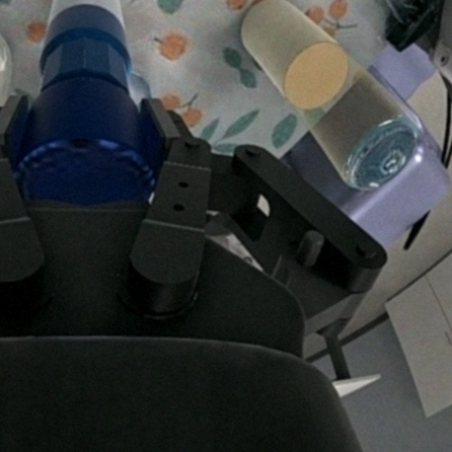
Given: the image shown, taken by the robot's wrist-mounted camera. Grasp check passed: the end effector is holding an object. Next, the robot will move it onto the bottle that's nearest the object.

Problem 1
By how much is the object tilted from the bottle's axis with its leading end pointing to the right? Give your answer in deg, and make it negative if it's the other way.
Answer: 0
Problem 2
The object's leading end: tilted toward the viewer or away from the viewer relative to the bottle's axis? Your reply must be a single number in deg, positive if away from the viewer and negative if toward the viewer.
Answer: -4
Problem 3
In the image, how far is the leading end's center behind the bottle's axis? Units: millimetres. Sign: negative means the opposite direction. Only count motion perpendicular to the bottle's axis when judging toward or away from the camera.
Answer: 0.3
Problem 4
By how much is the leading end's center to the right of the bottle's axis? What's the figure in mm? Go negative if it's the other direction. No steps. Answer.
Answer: 0.0
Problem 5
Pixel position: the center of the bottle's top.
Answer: (84, 110)
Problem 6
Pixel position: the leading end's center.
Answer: (84, 123)
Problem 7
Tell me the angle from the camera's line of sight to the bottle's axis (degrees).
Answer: 35°
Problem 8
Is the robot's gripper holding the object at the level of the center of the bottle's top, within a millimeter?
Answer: No
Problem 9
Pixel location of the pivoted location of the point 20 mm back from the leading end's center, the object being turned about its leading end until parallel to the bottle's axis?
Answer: (83, 157)
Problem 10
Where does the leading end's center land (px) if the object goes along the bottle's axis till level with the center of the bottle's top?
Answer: (84, 110)
